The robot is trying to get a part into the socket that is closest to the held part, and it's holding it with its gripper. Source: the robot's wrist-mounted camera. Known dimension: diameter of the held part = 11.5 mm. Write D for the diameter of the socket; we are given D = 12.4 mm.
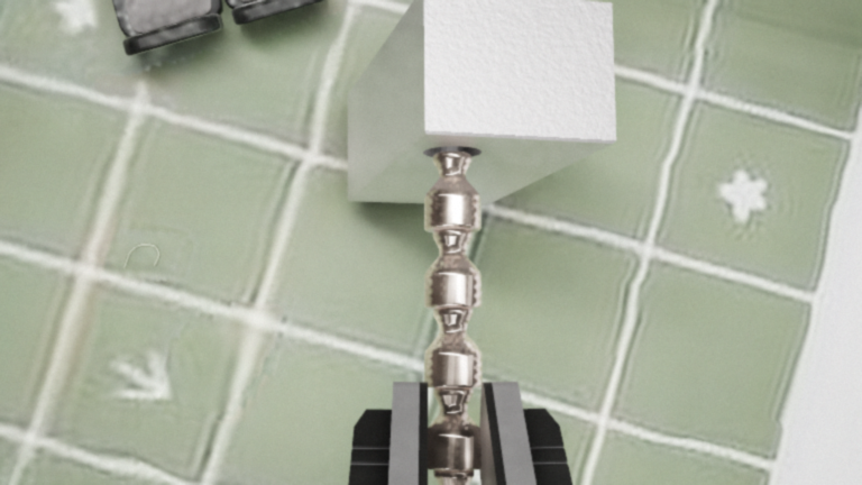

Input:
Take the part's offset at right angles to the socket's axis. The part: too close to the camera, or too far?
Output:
Too close

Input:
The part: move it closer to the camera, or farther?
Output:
Farther
